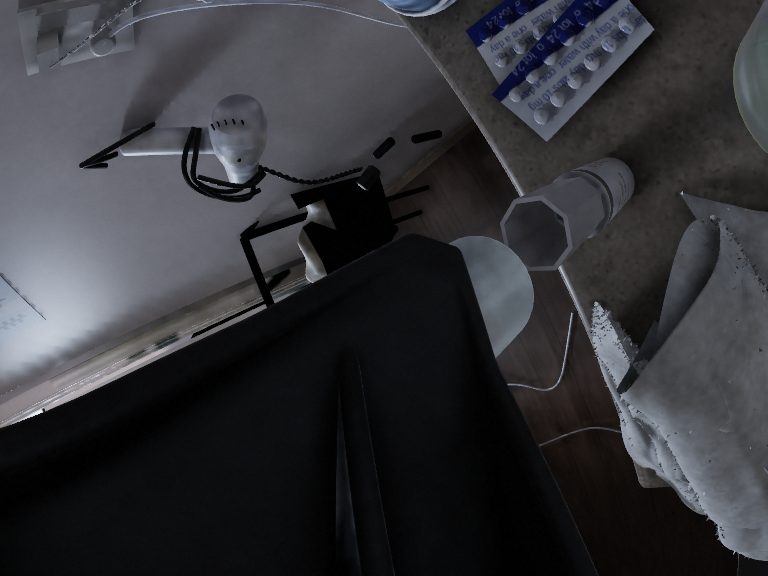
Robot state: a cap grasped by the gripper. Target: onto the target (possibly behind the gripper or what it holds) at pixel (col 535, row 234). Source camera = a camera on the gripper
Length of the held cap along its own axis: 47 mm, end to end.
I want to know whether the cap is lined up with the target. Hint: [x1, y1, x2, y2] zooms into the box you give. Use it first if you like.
[430, 160, 640, 370]
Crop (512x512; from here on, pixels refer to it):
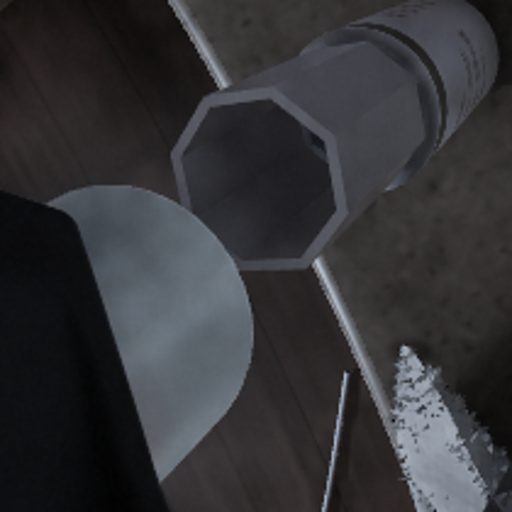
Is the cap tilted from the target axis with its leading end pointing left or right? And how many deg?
left, 1°
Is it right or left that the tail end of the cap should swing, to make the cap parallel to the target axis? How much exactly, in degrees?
left, 1°
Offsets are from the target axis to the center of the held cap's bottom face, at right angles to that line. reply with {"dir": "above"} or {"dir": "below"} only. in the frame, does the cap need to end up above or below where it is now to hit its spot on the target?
{"dir": "above"}
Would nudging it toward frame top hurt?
No
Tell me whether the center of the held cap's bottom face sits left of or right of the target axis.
left
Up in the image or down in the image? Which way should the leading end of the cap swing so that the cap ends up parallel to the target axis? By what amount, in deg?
up, 1°
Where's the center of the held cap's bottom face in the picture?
x=136, y=309
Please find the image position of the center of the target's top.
x=256, y=182
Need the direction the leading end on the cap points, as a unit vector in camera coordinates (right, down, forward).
[0.68, -0.36, 0.64]
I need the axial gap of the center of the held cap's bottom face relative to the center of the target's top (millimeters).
22.6 mm
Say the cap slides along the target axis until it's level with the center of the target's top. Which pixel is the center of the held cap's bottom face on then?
x=222, y=245
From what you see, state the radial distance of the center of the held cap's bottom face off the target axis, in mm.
10.3 mm
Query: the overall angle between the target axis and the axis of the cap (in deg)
1°
